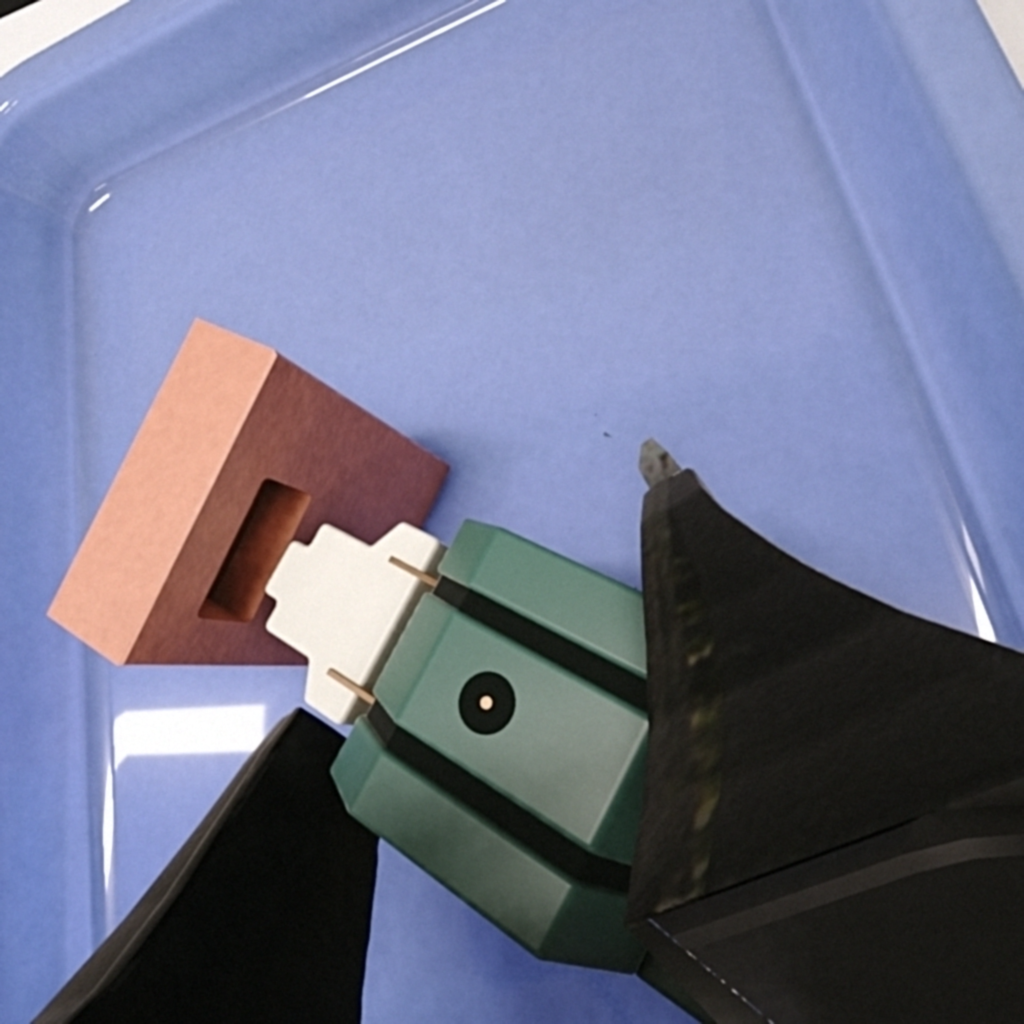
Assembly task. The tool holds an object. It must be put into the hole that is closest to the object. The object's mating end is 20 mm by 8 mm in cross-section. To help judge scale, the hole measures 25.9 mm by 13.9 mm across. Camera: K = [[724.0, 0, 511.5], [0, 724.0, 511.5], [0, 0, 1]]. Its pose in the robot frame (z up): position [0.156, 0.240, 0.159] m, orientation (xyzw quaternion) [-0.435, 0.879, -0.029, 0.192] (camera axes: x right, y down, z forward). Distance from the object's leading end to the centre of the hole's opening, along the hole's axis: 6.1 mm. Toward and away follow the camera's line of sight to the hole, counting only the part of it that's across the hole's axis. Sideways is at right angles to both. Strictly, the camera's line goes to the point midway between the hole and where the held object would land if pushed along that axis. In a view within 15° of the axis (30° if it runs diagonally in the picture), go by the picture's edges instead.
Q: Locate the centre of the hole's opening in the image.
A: (257, 553)

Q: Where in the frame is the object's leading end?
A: (291, 570)

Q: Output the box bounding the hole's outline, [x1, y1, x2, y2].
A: [195, 476, 312, 622]

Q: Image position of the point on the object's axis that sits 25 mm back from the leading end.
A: (397, 632)

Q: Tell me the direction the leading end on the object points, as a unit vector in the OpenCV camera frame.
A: [-0.82, -0.36, 0.45]

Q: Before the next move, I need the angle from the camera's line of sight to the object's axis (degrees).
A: 50

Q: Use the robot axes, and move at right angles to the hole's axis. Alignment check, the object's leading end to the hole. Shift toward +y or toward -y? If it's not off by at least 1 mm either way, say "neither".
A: neither

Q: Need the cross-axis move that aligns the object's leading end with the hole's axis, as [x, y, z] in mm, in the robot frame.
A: [0.0, -0.1, 2.5]

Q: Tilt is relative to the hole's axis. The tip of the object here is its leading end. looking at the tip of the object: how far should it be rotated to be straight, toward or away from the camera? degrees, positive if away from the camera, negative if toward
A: -5°

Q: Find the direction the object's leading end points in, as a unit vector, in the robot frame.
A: [0.88, 0.46, -0.08]

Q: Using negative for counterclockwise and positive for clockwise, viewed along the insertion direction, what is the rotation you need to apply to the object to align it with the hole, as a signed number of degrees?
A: -5°

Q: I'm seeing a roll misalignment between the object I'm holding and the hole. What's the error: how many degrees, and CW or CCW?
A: 5° CW

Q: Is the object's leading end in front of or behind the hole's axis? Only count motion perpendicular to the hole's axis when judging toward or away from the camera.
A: behind

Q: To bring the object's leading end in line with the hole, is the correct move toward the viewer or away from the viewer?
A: toward

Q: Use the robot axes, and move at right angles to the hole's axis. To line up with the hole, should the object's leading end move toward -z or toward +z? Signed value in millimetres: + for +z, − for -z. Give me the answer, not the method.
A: 3

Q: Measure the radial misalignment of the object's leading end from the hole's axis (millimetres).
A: 3
